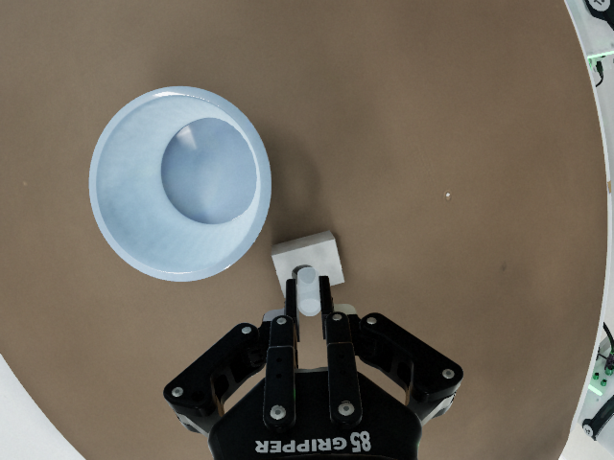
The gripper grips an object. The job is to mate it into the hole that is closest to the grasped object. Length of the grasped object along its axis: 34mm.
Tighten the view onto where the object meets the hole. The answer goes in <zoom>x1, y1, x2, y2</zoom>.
<zoom>270, 230, 370, 330</zoom>
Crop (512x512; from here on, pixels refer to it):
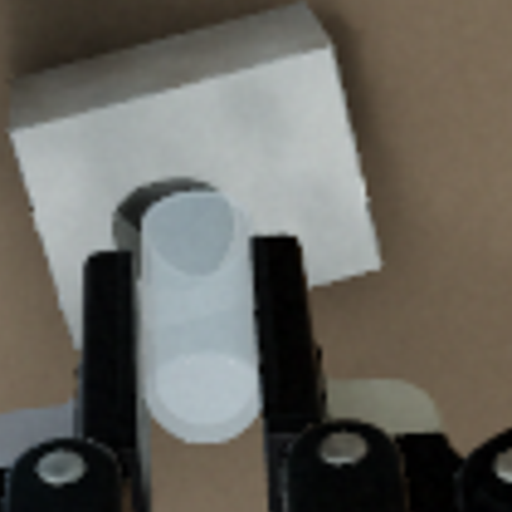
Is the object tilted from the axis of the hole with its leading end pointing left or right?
Right
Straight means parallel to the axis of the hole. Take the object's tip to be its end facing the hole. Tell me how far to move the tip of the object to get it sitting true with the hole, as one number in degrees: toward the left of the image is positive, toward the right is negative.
6°
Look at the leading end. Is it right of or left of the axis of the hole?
Right
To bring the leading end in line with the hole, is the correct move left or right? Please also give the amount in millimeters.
3.3 mm left
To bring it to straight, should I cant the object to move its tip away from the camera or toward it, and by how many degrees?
Tip away from the camera, 13°
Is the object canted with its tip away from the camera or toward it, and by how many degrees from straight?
Tip toward the camera, 13°
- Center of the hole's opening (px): [173, 233]
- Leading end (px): [198, 234]
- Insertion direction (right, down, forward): [-0.09, -0.23, 0.97]
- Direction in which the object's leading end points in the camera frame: [-0.02, -0.46, 0.89]
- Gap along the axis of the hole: 2.9 mm
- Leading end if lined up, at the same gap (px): [175, 241]
